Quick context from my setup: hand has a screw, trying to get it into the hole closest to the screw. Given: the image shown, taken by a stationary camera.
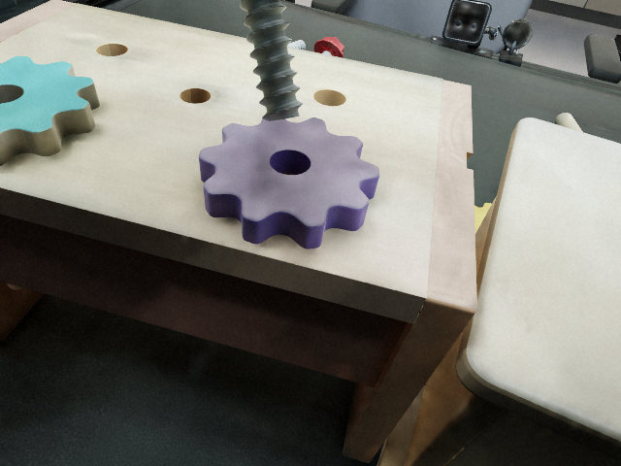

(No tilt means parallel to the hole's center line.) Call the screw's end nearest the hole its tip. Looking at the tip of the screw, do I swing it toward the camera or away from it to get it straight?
Away
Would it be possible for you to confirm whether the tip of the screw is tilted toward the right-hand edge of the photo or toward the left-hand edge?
It is tilted toward the right-hand edge.
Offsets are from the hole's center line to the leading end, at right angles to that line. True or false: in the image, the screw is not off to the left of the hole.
False
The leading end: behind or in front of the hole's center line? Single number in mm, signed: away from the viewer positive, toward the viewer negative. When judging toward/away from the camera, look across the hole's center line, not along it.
+2
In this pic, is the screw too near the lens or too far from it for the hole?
Too far
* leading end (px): (282, 119)
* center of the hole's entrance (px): (290, 161)
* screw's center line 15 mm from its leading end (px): (271, 62)
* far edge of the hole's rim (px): (290, 149)
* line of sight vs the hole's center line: 53°
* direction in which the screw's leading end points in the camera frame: [0.17, 0.94, 0.29]
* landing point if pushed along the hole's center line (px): (279, 156)
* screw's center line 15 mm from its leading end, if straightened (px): (285, 66)
